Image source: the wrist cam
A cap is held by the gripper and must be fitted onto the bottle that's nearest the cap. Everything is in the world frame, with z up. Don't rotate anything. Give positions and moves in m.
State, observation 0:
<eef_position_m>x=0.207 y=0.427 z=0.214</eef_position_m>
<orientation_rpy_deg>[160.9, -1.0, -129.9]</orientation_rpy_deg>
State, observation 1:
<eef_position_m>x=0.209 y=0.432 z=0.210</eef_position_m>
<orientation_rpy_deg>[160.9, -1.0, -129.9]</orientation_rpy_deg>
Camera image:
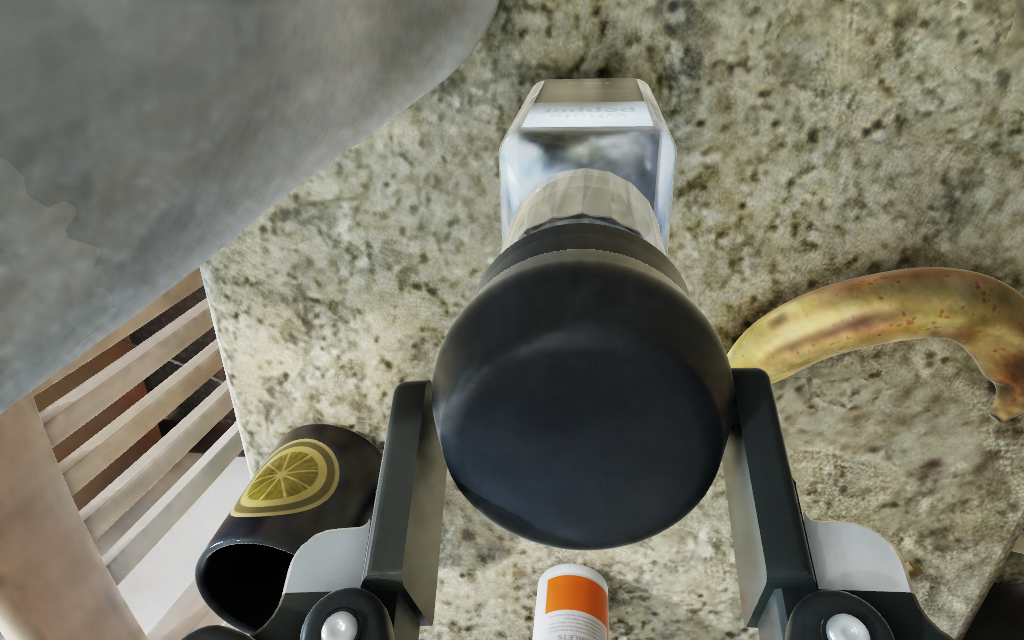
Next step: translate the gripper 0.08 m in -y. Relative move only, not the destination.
x=0.000 y=-0.080 z=0.000
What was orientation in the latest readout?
[160.9, -1.0, -129.9]
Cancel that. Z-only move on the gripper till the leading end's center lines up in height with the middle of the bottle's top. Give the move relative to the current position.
x=0.000 y=0.000 z=-0.018
